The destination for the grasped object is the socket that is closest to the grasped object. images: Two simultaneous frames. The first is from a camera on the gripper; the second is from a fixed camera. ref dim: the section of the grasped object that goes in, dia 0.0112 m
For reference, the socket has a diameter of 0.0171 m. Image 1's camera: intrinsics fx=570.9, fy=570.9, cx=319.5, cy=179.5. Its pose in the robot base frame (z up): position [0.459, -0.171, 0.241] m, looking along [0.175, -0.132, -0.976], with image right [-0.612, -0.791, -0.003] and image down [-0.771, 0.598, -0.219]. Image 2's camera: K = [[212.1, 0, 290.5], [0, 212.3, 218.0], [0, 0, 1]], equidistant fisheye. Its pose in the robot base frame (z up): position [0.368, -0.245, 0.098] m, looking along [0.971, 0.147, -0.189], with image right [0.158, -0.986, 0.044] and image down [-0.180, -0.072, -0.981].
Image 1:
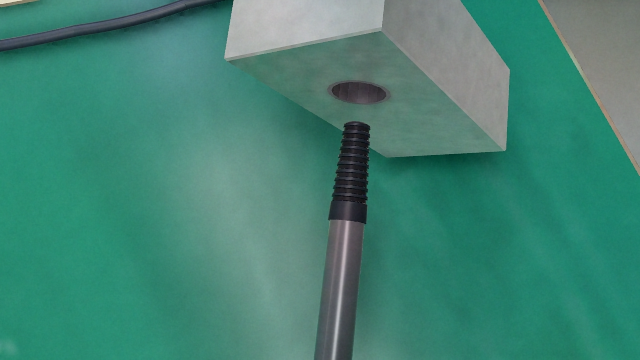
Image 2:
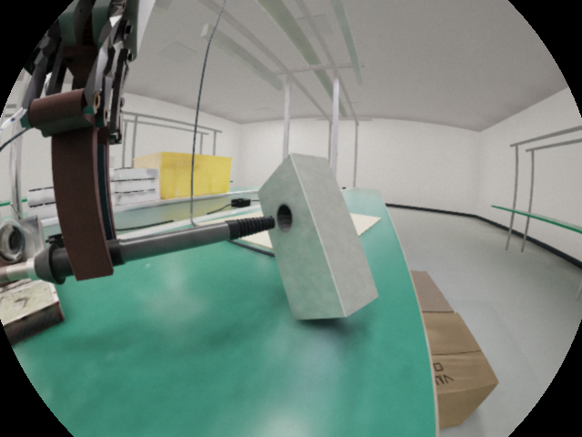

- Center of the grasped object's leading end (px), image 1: (357, 123)
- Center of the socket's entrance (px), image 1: (358, 93)
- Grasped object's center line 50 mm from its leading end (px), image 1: (340, 284)
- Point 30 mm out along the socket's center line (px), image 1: (348, 186)
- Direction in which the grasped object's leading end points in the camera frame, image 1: [0.11, -0.98, 0.14]
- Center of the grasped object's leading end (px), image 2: (272, 222)
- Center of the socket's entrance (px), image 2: (284, 217)
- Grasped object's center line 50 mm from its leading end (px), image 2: (194, 237)
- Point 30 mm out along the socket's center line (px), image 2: (242, 221)
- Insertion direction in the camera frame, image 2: [0.80, -0.08, 0.59]
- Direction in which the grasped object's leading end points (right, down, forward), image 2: [0.80, -0.16, 0.58]
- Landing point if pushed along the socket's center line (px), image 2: (284, 220)
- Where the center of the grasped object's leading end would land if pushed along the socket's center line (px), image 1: (360, 95)
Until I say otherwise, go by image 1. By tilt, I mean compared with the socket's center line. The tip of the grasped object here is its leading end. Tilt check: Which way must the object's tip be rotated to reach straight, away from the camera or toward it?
The tip must be rotated 5° away from the camera.
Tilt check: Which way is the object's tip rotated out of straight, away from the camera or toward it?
The tip is rotated 5° toward the camera.
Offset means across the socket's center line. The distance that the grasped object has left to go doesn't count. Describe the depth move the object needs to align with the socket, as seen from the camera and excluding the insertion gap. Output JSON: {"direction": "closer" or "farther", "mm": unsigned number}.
{"direction": "closer", "mm": 2}
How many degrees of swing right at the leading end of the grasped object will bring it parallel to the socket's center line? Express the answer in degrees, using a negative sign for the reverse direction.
0
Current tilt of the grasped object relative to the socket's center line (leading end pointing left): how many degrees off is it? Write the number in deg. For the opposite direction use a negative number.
0
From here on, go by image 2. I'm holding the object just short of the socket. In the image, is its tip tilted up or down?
Up
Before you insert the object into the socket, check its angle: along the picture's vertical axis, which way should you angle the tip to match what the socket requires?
Down
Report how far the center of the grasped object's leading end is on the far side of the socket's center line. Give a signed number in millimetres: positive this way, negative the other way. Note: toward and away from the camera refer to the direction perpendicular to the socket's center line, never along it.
0
